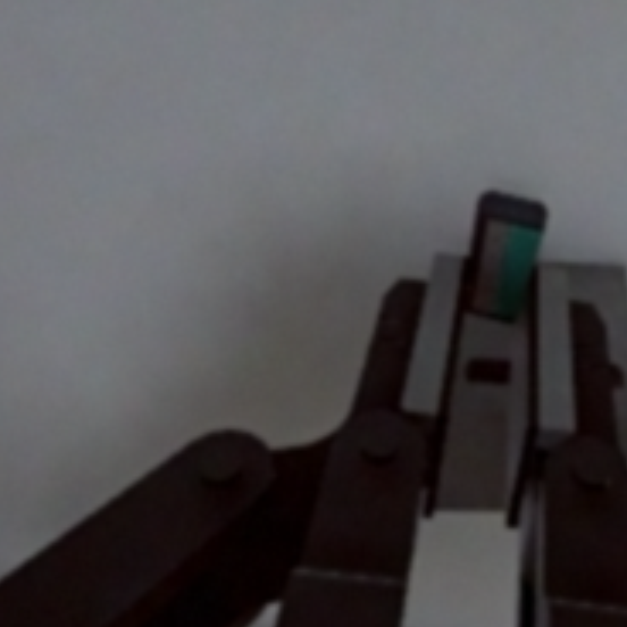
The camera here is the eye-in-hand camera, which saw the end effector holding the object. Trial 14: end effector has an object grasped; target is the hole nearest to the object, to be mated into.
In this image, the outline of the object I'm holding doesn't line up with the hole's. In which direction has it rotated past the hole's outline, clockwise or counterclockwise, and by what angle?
Clockwise, 13°.

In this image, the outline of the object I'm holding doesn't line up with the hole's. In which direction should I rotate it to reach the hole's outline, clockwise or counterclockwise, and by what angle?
Counterclockwise, 13°.

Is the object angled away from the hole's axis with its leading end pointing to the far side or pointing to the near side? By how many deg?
11 degrees to the far side

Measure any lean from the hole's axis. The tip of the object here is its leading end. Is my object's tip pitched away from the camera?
Yes.

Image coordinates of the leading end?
[490, 307]

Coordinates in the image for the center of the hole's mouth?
[493, 371]

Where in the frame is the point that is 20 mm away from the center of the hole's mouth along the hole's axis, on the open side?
[504, 316]

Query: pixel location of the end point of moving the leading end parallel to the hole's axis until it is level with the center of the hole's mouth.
[479, 366]
